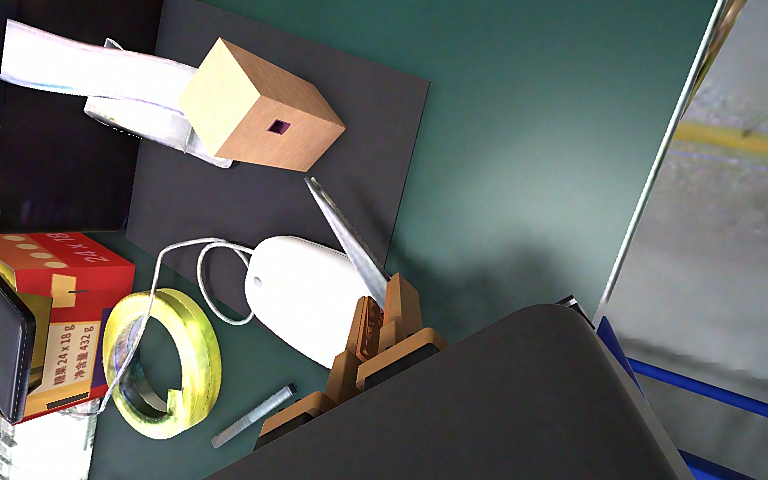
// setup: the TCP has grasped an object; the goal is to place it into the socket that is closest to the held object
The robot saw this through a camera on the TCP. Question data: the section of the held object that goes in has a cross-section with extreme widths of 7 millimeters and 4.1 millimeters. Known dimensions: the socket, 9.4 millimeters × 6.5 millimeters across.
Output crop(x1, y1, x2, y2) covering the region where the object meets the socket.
crop(190, 90, 340, 240)
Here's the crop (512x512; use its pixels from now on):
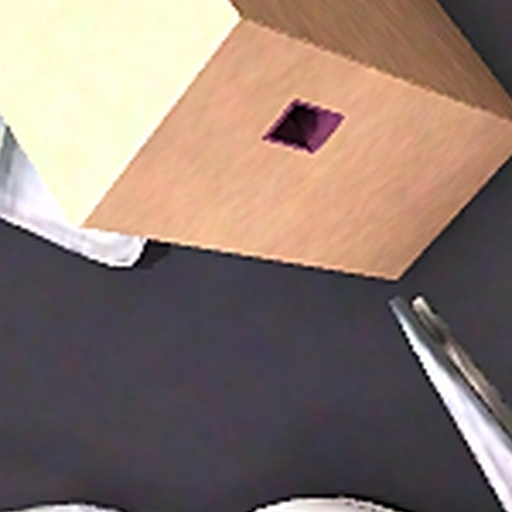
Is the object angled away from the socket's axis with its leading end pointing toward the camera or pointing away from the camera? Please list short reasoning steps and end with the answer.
Leading end at [407, 299]
20 mm back along its center line: [488, 421]
If it were straight, that would be at [487, 414]
The difference has a component of 9.4 px away from the camera
At about 2.72 px/mm, that's 9.4 / 2.72 = 3.5 mm
Its rear end leans asin(3.5 / 20) = 10° that way, so its leading end points toward the camera
So: Toward
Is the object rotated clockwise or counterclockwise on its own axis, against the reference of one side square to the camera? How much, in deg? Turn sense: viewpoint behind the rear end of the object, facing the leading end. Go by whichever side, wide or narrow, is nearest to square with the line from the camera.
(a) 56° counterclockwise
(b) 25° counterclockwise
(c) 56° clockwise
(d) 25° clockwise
b
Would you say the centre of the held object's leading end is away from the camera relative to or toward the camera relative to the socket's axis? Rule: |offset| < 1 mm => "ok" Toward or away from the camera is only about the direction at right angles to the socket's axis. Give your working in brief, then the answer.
Leading end at [407, 299], socket at [305, 127]
Gap along the axis ≈ 32.3 mm
Pushed straight in, it lands at [285, 125]
Its miss has a component of 12.3 px toward the camera
Scale that way ≈ 4.34 px/mm
Offset = 12.3 / 4.34 = 2.8 mm
So: Toward
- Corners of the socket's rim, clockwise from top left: [296, 103], [340, 118], [313, 150], [268, 137]
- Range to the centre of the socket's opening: 20.5 cm
